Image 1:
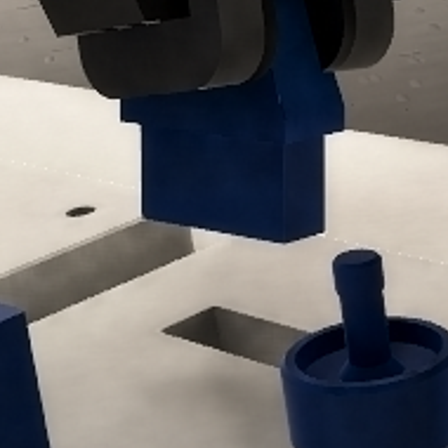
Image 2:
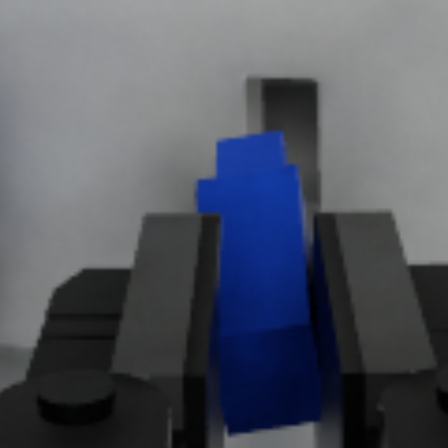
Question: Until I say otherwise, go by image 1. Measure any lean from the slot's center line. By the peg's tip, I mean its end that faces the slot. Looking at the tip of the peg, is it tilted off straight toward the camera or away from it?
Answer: Toward
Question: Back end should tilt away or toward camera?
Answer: toward
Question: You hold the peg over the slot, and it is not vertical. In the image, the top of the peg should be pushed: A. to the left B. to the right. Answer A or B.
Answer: A
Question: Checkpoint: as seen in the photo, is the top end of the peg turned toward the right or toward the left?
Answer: right
